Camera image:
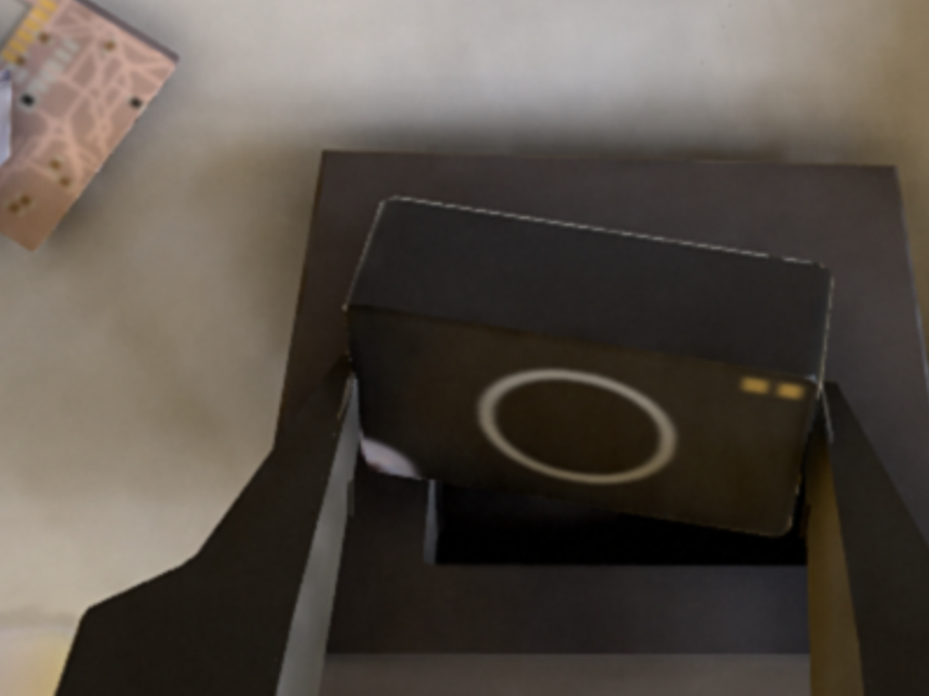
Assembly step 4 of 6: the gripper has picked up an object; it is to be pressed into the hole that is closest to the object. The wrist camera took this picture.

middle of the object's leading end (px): (585, 450)
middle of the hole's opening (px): (638, 505)
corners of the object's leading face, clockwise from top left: (395, 363), (800, 429), (787, 541), (361, 472)
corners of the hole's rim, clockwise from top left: (433, 445), (837, 450), (849, 566), (422, 564)
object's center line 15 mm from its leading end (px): (590, 349)
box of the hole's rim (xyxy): [422, 445, 849, 566]
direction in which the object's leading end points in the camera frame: [-0.08, 0.70, 0.71]
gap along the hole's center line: 7.7 mm
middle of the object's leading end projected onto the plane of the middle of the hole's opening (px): (582, 498)
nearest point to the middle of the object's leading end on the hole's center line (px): (643, 457)
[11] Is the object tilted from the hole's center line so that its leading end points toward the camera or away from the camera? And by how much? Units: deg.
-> away, 1 deg
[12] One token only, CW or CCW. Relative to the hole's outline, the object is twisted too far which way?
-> CW
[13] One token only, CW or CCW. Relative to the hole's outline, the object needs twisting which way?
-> CCW
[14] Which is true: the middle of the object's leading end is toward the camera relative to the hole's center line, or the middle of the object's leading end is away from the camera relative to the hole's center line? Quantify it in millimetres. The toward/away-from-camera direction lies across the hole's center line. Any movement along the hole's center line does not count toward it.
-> away, 0.3 mm
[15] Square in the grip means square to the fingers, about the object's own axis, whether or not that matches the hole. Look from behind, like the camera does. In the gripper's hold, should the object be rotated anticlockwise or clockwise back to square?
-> It should be rotated anticlockwise by 8 degrees.
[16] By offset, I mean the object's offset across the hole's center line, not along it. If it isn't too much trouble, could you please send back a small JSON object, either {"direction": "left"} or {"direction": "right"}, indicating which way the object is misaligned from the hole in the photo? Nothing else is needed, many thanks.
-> {"direction": "left"}
